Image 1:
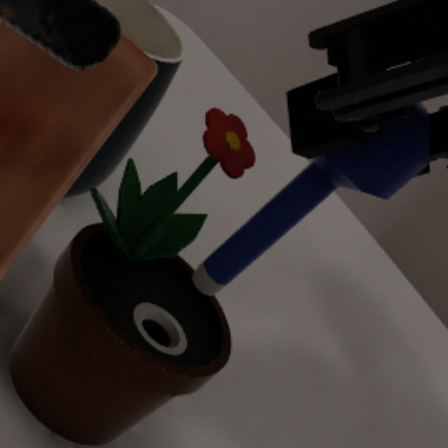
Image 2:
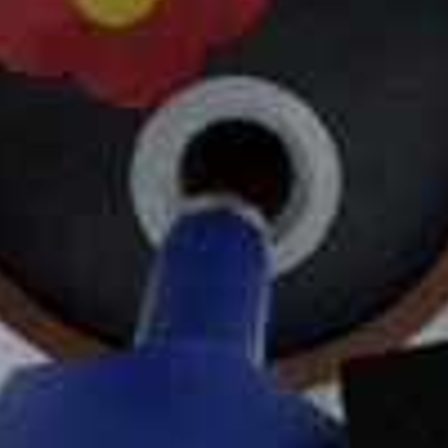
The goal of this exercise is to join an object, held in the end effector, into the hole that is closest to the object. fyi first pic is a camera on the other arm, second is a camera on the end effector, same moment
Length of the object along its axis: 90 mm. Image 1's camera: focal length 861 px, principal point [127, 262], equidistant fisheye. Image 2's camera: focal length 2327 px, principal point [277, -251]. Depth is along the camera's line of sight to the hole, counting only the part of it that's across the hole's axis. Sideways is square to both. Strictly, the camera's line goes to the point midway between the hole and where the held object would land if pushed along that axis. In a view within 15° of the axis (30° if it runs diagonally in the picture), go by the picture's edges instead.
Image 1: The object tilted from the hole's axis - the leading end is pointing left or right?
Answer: Left
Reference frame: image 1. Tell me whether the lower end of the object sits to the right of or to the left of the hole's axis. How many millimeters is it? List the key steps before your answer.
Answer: Leading end at [202, 284], hole at [160, 328]
Gap along the axis ≈ 23.0 mm
Pushed straight in, it lands at [159, 328]
Its miss has a component of 0.6 px left
Scale that way ≈ 3.0 px/mm
Offset = 0.6 / 3.0 = 0.2 mm
Answer: 0.2 mm left
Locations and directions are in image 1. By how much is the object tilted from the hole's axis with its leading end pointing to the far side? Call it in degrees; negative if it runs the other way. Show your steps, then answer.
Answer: If it were straight, the object would be seen about 62° from end-on
It's seen about 58° from end-on
Its rear end leans 62 - 58 = 4° to the near side, so its leading end points to the far side
Answer: 4
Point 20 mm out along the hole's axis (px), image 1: [197, 290]
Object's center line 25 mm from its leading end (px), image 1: [254, 237]
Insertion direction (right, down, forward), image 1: [-0.57, 0.65, 0.51]
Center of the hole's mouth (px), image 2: [235, 180]
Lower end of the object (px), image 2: [218, 235]
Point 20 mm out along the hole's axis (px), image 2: [222, 228]
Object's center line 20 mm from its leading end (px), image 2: [204, 314]
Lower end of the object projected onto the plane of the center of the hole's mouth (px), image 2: [233, 179]
